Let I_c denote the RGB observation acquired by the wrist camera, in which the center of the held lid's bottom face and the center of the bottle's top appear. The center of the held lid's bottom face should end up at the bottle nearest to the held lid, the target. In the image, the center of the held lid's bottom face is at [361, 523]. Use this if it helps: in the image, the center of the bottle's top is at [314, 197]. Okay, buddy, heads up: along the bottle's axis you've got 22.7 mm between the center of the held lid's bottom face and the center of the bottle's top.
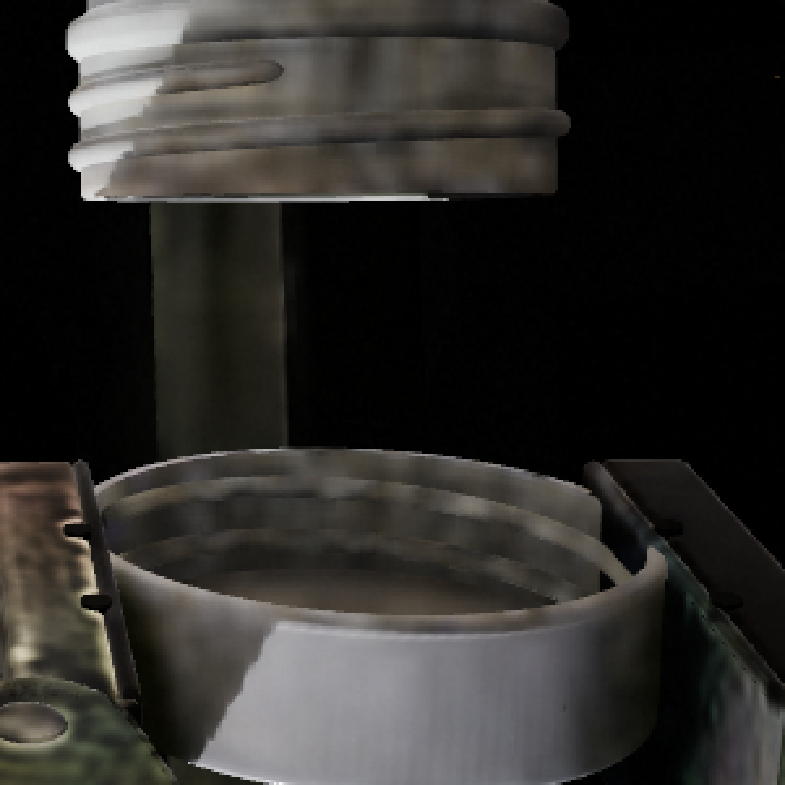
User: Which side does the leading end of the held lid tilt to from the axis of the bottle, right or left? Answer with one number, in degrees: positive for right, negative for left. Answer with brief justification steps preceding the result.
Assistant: Leading end at [361, 523]
10 mm back along its center line: [357, 662]
If it were straight, that would be at [362, 669]
The difference has a component of 4.9 px left
At about 14.87 px/mm, that's 4.9 / 14.87 = 0.3 mm
Its rear end leans asin(0.3 / 10) = 2° that way, so its leading end points right
Answer: 2
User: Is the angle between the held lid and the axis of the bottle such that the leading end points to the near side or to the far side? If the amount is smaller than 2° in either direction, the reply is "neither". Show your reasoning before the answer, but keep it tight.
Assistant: If it were straight, the held lid would be seen about 97° from end-on
It's seen about 107° from end-on
Its rear end leans 107 - 97 = 10° to the far side, so its leading end points to the near side
Answer: Near side
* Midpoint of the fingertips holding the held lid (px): [324, 586]
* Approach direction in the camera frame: [-0.01, -1.00, 0.03]
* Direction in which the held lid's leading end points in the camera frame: [-0.01, -0.99, -0.15]
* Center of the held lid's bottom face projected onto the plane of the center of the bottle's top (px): [357, 193]
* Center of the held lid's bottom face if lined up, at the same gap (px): [318, 502]
